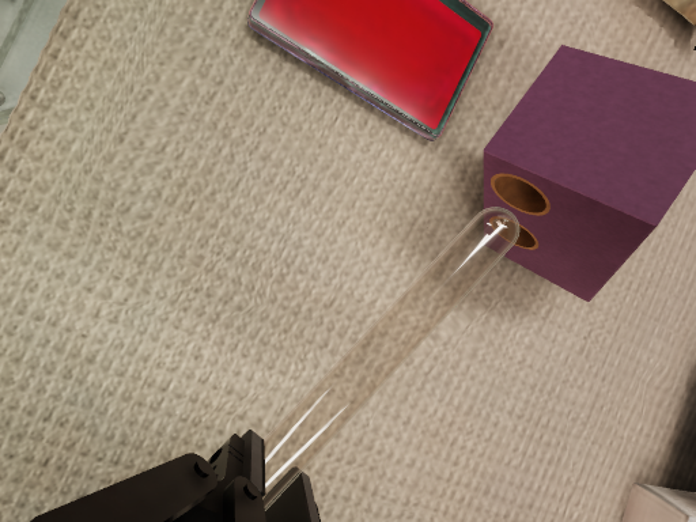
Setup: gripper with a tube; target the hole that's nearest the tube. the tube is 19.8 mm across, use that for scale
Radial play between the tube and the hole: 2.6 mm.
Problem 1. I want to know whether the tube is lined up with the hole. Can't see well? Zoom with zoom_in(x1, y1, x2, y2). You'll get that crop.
zoom_in(320, 110, 610, 400)
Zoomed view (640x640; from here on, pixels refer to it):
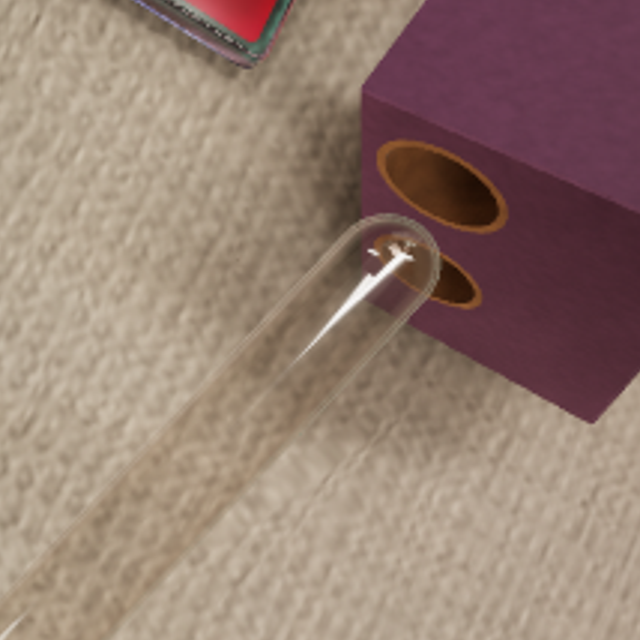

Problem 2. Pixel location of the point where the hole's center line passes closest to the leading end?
(404,236)

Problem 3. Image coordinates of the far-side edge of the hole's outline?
(423,210)

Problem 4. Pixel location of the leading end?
(418,229)

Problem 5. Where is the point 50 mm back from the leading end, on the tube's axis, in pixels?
(245,414)

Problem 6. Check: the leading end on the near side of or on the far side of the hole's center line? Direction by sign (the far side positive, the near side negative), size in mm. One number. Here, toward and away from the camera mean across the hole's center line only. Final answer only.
-6.2

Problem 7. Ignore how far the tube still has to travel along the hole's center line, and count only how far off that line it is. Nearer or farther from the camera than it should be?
nearer

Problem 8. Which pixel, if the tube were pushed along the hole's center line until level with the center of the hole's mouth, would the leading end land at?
(454,179)

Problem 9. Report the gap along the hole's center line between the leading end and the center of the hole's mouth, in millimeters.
12.7 mm

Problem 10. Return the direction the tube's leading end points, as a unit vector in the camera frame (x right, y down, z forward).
[0.70, -0.71, 0.09]

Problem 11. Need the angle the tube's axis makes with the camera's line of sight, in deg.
66°

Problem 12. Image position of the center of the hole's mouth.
(439,187)

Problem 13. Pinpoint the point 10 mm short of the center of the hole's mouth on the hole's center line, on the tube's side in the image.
(411,225)

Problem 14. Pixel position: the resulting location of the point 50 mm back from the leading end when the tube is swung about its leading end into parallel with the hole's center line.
(270,435)
